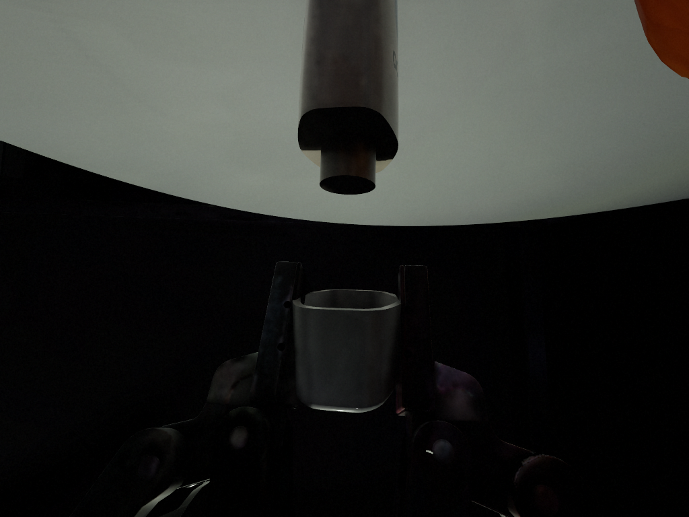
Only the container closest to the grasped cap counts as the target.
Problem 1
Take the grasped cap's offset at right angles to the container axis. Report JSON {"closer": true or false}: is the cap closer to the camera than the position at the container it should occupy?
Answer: {"closer": true}
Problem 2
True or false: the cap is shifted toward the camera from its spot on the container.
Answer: True
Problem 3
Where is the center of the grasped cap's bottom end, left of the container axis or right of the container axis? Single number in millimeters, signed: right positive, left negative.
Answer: 1.5
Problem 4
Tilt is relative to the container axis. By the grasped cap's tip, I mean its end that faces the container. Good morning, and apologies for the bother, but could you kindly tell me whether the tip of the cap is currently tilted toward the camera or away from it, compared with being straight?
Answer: Toward
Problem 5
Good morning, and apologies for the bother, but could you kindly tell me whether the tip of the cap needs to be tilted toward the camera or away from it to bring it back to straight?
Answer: Away
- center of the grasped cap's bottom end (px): [349, 297]
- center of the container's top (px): [347, 186]
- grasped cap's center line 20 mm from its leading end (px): [348, 365]
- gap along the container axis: 35.3 mm
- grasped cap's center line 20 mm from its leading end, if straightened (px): [347, 366]
